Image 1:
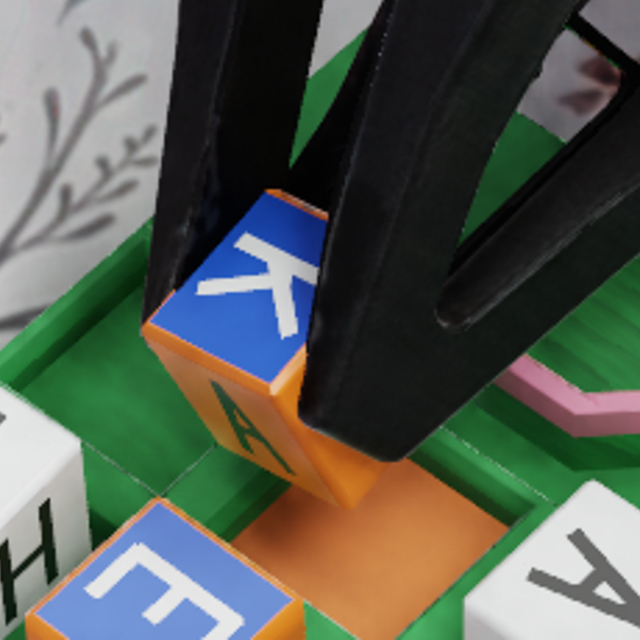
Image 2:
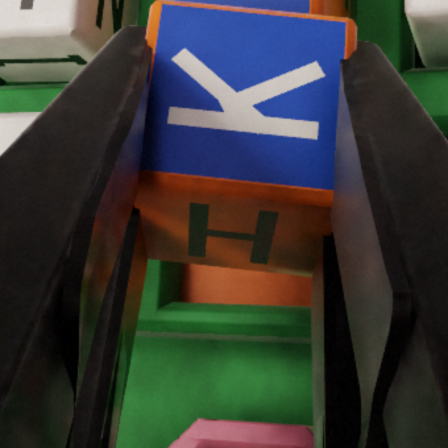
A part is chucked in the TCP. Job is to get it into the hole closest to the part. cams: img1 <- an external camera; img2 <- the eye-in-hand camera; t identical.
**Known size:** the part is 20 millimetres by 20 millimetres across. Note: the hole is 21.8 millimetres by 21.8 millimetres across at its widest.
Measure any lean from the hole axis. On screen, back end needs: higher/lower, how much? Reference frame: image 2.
Lower, 11°

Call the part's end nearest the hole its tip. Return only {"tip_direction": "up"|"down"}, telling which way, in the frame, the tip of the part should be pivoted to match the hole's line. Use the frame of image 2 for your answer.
{"tip_direction": "up"}

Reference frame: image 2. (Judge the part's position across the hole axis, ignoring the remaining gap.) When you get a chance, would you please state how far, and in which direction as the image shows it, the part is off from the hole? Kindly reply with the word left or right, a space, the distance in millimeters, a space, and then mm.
right 2.0 mm

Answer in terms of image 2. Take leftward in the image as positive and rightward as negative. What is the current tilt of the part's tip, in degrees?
19°

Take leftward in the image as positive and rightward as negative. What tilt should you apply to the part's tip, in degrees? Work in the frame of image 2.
-19°
